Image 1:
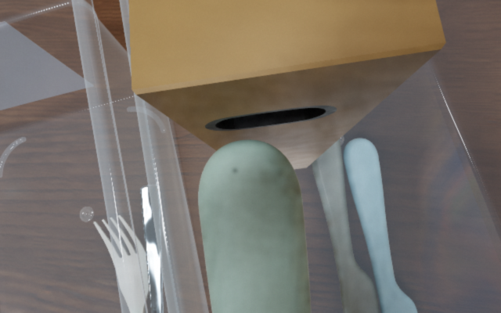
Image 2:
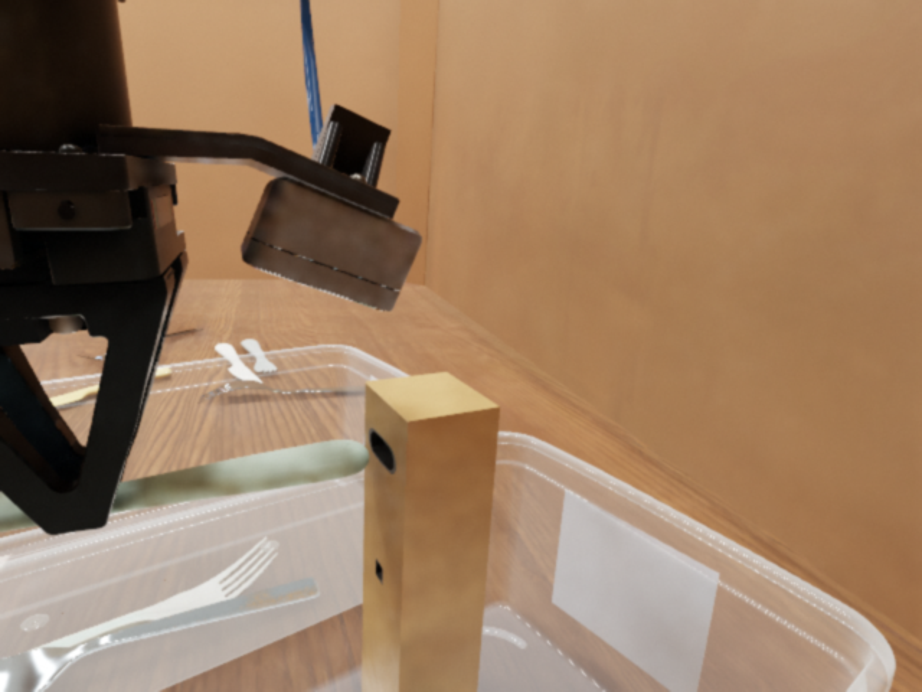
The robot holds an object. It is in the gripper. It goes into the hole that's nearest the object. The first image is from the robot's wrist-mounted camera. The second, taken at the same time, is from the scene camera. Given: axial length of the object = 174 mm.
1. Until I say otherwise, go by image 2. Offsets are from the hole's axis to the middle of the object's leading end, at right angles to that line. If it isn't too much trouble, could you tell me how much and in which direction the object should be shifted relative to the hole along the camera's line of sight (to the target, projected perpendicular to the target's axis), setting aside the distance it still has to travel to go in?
8 mm toward the camera
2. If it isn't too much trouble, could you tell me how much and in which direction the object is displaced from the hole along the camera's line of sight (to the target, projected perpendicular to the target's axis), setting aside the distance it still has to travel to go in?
8 mm away from the camera
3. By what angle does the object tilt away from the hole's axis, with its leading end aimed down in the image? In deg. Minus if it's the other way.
0
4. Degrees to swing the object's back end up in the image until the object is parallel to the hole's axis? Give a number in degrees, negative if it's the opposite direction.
0
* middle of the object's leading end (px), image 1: [242, 140]
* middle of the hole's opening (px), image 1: [269, 119]
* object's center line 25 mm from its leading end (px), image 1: [254, 256]
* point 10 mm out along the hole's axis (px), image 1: [275, 166]
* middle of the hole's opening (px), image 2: [381, 450]
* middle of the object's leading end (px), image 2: [367, 452]
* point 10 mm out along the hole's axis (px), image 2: [355, 455]
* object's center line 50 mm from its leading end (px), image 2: [223, 478]
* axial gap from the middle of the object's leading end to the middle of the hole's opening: 3 mm
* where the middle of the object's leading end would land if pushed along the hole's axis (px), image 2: [374, 451]
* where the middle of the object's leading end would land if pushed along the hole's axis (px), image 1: [241, 127]
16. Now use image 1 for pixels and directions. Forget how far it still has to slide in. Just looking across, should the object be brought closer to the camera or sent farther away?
closer
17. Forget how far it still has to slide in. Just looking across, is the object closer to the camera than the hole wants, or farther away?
farther away
